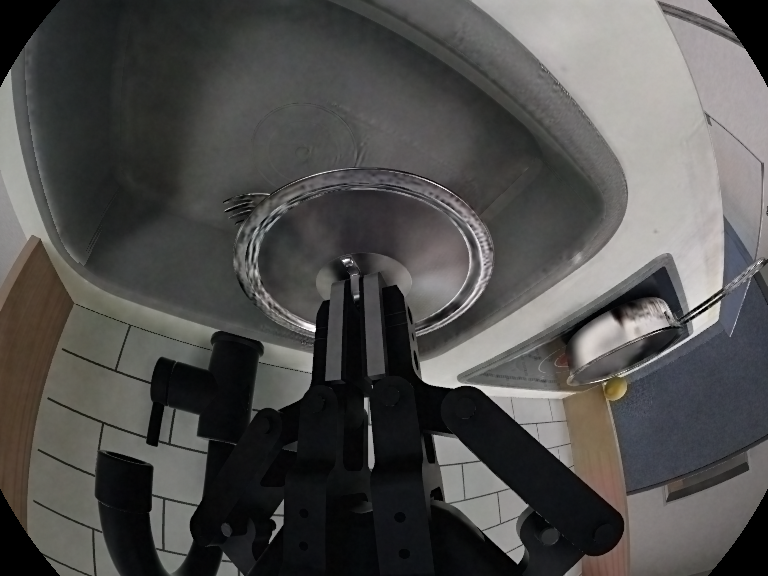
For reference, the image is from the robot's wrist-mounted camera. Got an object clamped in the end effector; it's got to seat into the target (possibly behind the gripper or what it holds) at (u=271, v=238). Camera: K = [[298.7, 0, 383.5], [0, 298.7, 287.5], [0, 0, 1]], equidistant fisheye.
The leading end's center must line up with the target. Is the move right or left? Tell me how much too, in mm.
Left, 35.5 mm
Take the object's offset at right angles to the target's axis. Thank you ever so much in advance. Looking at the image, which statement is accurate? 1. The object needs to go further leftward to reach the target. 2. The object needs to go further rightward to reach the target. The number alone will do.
1
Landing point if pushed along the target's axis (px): (364, 271)
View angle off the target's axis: 47°
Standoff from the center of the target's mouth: 3.3 mm
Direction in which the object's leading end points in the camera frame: [-0.04, -0.79, 0.61]
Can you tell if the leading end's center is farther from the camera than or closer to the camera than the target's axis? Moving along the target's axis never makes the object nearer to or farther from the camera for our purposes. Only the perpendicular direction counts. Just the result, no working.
Farther
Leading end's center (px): (364, 277)
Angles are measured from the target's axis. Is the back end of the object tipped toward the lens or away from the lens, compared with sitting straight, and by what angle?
Toward the lens, 2°
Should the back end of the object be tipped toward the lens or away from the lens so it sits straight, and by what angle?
Away from the lens, 2°
